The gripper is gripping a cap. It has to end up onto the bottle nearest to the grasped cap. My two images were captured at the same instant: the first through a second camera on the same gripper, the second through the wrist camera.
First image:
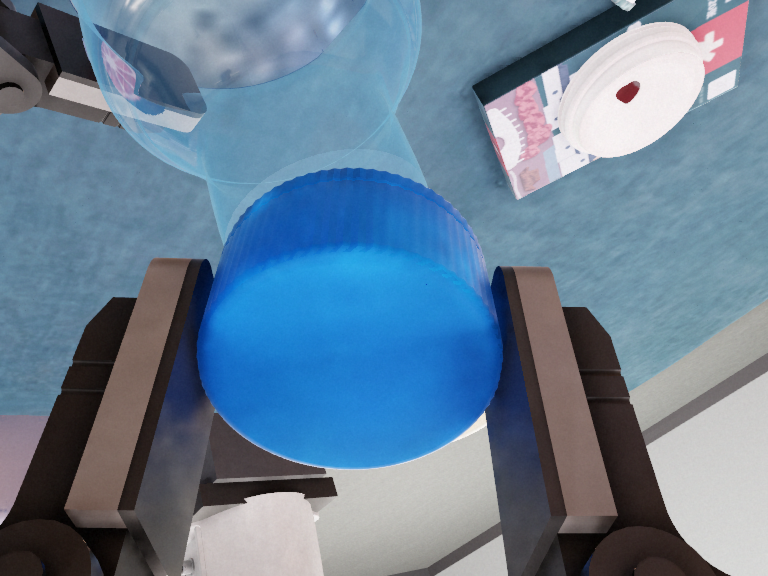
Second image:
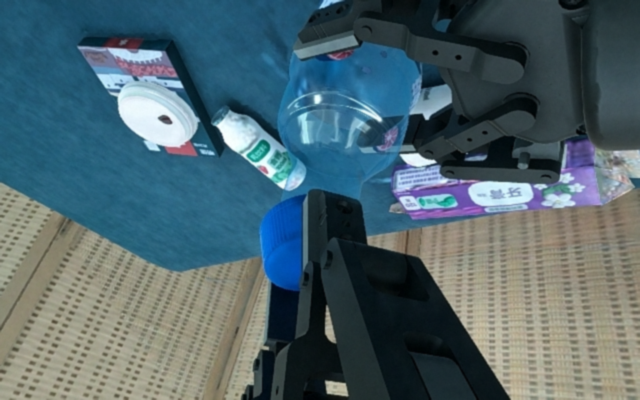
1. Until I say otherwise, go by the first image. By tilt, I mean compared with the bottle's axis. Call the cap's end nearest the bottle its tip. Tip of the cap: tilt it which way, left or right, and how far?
13° to the left
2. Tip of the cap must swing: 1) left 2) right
1
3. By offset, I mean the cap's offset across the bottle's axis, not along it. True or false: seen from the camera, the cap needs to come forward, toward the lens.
True
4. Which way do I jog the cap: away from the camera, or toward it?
toward
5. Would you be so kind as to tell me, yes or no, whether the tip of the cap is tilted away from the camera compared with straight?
Yes
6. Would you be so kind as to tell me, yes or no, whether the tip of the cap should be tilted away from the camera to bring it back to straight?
No
